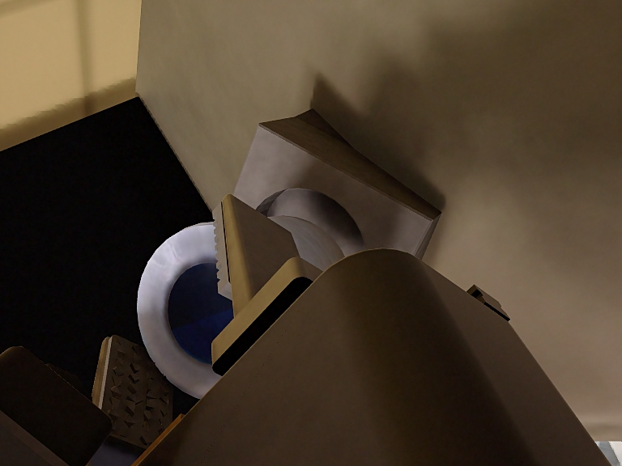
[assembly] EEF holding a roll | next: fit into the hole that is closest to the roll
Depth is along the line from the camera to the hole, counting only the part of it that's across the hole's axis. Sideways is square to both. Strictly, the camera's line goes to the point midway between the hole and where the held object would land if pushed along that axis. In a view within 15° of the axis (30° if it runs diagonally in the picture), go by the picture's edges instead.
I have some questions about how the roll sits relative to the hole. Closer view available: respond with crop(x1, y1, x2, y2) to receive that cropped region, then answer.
crop(160, 100, 490, 430)
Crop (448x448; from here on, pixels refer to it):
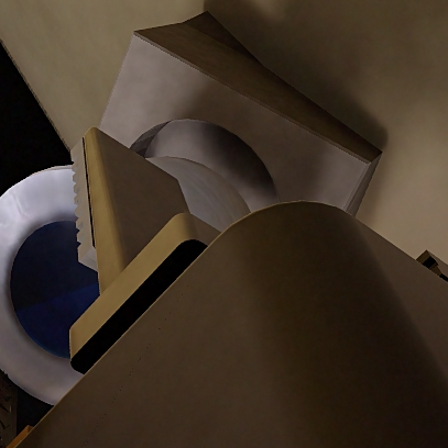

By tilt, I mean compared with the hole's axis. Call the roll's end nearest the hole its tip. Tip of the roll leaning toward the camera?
No

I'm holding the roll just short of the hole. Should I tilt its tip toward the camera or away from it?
Toward the camera.

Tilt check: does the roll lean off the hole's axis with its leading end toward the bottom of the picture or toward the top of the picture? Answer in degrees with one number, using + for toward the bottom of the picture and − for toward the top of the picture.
7

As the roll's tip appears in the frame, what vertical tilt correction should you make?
Tip tilted up

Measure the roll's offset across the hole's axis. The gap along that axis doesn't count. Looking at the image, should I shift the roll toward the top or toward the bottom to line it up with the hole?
Shift it toward the top of the image.

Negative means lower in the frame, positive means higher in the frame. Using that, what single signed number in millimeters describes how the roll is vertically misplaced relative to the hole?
-7.0 mm
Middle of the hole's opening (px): (194, 209)
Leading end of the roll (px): (167, 256)
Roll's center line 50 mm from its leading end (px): (76, 287)
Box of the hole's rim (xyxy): [114, 119, 280, 296]
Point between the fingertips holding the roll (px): (46, 257)
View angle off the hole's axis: 31°
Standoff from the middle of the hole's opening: 25.9 mm
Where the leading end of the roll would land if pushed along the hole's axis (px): (206, 228)
